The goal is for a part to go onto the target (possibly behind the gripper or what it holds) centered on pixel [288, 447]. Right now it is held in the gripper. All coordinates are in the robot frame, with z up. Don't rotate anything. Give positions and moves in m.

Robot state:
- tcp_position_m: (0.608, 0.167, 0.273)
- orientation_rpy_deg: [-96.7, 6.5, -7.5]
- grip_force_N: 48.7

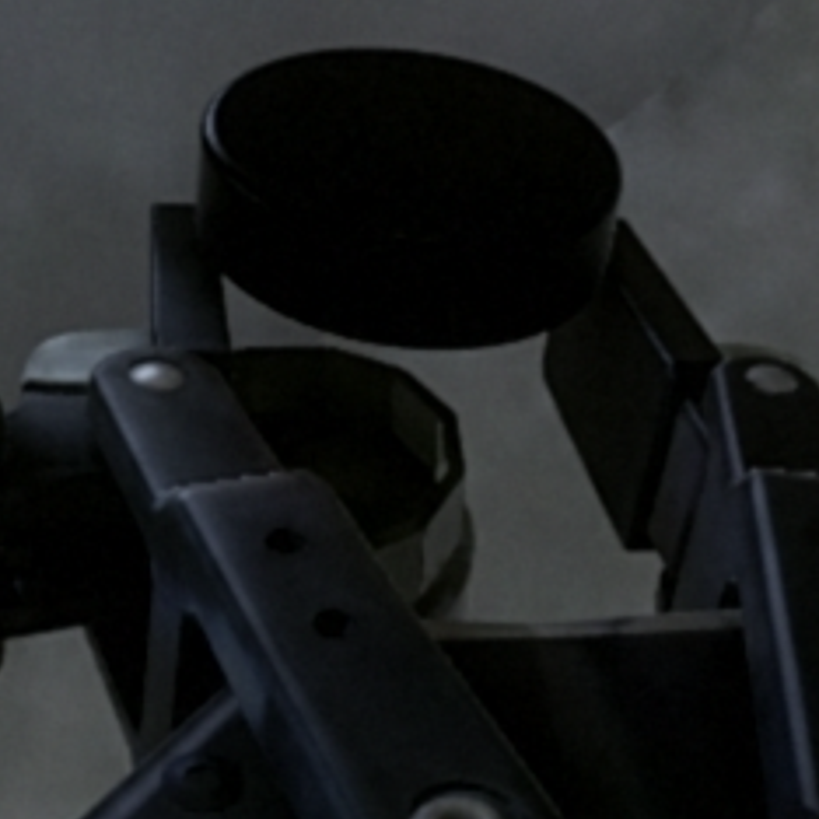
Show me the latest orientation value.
[-96.7, 6.5, -7.5]
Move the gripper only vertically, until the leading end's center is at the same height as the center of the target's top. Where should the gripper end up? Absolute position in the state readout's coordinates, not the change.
(0.608, 0.167, 0.253)
